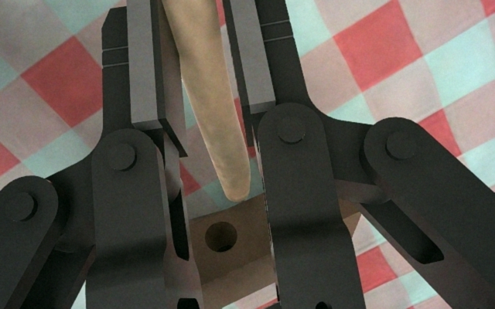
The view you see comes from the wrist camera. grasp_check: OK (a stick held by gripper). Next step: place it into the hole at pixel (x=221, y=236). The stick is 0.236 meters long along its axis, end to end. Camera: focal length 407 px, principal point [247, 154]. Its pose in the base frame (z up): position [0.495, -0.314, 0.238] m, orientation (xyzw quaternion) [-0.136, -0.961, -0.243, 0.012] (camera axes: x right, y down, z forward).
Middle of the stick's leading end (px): [237, 190]
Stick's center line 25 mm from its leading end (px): [232, 168]
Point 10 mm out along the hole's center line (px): [218, 228]
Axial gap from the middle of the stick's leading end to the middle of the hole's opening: 10.9 mm
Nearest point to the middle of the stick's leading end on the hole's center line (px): [218, 228]
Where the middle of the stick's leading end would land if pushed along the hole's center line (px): [239, 200]
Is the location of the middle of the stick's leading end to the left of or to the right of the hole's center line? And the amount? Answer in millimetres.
Right, 13.2 mm
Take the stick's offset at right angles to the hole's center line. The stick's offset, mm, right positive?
13.2 mm
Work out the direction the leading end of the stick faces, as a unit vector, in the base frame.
[0.10, 0.83, -0.55]
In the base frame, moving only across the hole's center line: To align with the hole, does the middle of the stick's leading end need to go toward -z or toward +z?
+z
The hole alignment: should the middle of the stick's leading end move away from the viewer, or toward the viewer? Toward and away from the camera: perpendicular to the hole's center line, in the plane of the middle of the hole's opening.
Toward
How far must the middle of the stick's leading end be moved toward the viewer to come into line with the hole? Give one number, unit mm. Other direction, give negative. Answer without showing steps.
+17.0
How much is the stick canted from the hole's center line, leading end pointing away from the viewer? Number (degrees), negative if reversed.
+4
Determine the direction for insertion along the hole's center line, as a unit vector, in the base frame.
[0.12, 0.87, -0.49]
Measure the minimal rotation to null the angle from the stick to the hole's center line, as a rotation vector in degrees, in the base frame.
[4, -1, 0]
